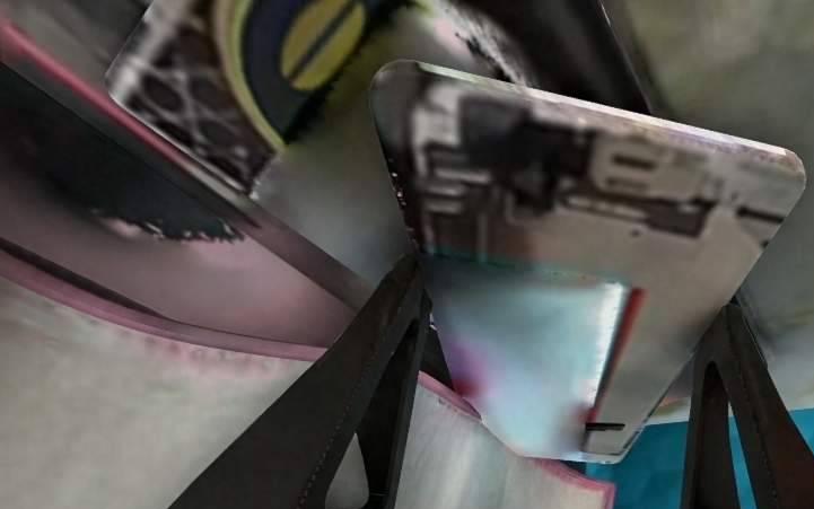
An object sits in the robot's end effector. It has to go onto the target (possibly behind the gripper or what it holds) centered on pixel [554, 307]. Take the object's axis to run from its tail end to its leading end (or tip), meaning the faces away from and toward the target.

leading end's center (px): (556, 357)
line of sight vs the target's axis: 54°
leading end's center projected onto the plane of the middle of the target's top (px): (559, 321)
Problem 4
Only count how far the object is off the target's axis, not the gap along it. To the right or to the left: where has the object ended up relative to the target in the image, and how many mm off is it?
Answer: To the right, 1.9 mm
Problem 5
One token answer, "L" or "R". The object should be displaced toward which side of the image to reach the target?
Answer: L
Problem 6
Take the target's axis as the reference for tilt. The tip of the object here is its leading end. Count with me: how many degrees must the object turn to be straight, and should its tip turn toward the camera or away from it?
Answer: 4 degrees, toward the camera.
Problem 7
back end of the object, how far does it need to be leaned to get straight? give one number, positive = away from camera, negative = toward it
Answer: +4°
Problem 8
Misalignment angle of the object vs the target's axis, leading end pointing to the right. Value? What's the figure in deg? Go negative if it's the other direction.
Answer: 1
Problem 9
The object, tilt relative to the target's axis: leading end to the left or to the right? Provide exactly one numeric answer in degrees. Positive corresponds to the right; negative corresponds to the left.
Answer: 1
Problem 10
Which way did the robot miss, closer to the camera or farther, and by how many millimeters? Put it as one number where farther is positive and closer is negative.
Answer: +7.8 mm
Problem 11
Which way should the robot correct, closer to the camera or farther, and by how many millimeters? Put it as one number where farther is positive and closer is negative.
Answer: -7.8 mm
